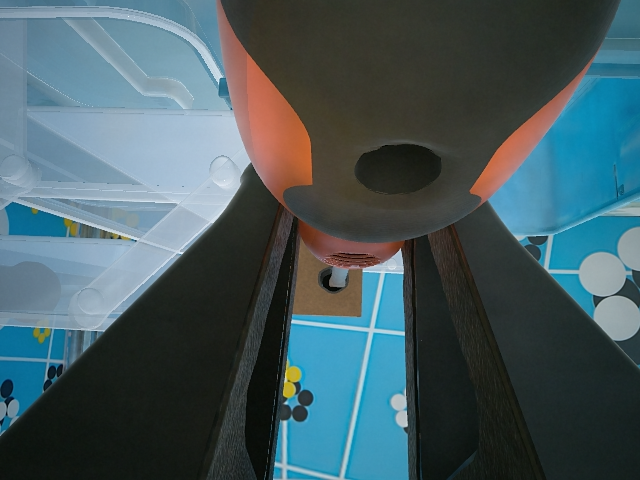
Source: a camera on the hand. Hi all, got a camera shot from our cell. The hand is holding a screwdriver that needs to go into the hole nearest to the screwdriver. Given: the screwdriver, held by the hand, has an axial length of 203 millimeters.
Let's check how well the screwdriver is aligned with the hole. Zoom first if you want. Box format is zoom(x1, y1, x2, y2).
zoom(270, 240, 370, 340)
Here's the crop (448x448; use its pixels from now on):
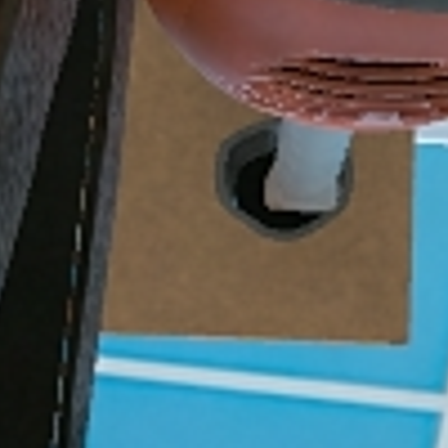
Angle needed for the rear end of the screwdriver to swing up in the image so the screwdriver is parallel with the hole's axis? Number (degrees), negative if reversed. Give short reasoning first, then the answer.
Leading end at (298, 206)
50 mm back along its center line: (318, 108)
If it were straight, that would be at (295, 175)
The difference has a component of 66.7 px up in the image
At about 14.7 px/mm, that's 66.7 / 14.7 = 4.5 mm
Its rear end leans asin(4.5 / 50) = 5° that way, so its leading end points down in the image
Answer: -5
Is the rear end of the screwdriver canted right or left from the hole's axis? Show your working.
Leading end at (298, 206)
50 mm back along its center line: (318, 108)
If it were straight, that would be at (295, 175)
The difference has a component of 23.1 px right
At about 14.72 px/mm, that's 23.1 / 14.72 = 1.6 mm
Its rear end leans asin(1.6 / 50) = 2° that way, so its leading end points left
Answer: right
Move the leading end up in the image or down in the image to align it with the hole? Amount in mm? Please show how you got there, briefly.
Leading end at (298, 206), hole at (283, 174)
Gap along the axis ≈ 0.8 mm
Pushed straight in, it lands at (298, 206)
Its miss has a component of 32.4 px down in the image
Scale that way ≈ 11.49 px/mm
Offset = 32.4 / 11.49 = 2.8 mm
Answer: 2.8 mm up
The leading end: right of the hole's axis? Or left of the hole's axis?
right
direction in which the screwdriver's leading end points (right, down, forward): [0.00, 0.21, 0.98]
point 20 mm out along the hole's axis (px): (281, 160)
